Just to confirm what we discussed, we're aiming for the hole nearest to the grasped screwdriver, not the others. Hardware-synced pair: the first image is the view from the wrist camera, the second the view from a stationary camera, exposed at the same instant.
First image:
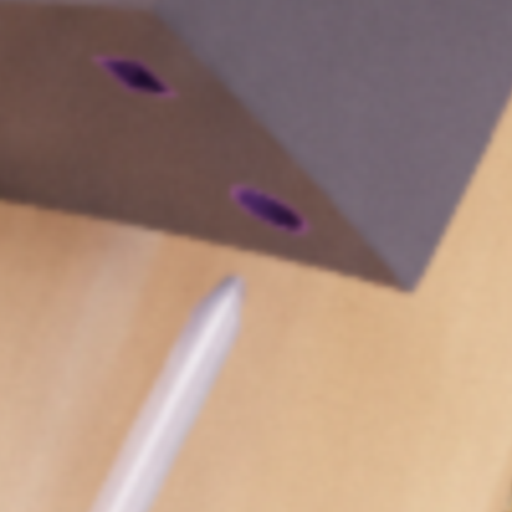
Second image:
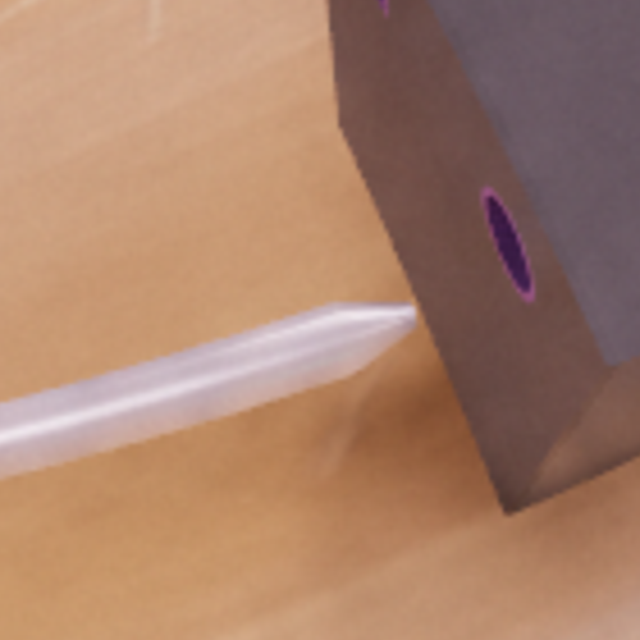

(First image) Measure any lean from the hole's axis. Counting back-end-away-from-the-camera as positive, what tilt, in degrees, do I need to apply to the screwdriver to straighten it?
5 degrees
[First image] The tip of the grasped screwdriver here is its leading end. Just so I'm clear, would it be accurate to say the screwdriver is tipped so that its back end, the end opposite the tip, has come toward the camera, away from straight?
Yes
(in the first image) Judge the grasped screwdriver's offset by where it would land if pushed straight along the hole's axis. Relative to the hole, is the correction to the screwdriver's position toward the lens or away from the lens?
Toward the lens
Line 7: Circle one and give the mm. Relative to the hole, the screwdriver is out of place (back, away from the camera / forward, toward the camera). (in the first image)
Back, away from the camera, 1.7 mm
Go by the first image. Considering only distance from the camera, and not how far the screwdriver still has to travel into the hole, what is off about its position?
It is too far from the camera
